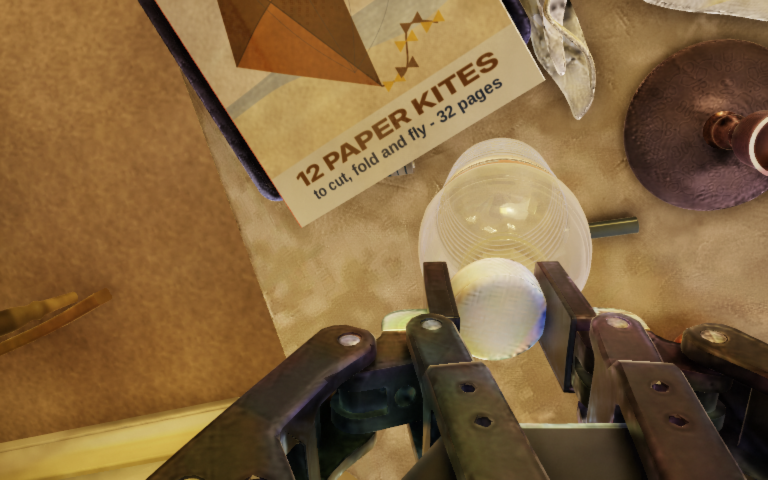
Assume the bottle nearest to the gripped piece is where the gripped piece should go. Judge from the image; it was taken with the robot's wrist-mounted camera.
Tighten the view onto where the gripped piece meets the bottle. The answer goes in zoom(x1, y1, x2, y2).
zoom(390, 200, 590, 400)
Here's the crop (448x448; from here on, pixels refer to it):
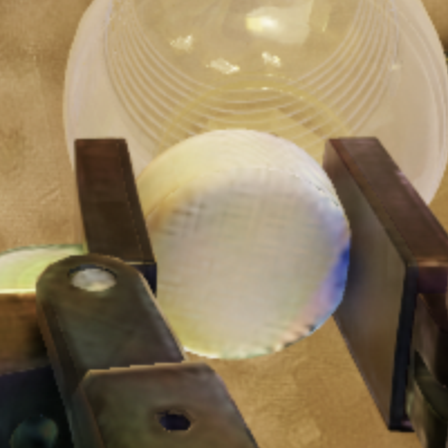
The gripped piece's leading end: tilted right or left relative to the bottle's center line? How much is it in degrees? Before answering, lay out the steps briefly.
Leading end at (227, 227)
10 mm back along its center line: (241, 267)
If it were straight, that would be at (227, 255)
The difference has a component of 13.5 px right
At about 8.13 px/mm, that's 13.5 / 8.13 = 1.7 mm
Its rear end leans asin(1.7 / 10) = 10° that way, so its leading end points left
Final answer: left, 10°
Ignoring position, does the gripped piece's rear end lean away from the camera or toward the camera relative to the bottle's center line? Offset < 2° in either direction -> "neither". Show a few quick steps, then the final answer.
Leading end at (227, 227)
10 mm back along its center line: (241, 267)
If it were straight, that would be at (227, 255)
The difference has a component of 12.2 px away from the camera
At about 7.44 px/mm, that's 12.2 / 7.44 = 1.6 mm
Its rear end leans asin(1.6 / 10) = 9° that way, so its leading end points toward the camera
Final answer: away
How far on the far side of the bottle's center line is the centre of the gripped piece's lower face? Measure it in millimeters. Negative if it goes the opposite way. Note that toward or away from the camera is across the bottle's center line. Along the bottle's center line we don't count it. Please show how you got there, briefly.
Leading end at (227, 227), bottle at (256, 205)
Gap along the axis ≈ 6.4 mm
Pushed straight on, it lands at (228, 210)
Its miss has a component of 5.2 px away from the camera
Scale that way ≈ 6.88 px/mm
Offset = 5.2 / 6.88 = 0.8 mm
Final answer: 0.8
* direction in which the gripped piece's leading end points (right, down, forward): [0.00, -0.41, 0.91]
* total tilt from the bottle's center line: 13°
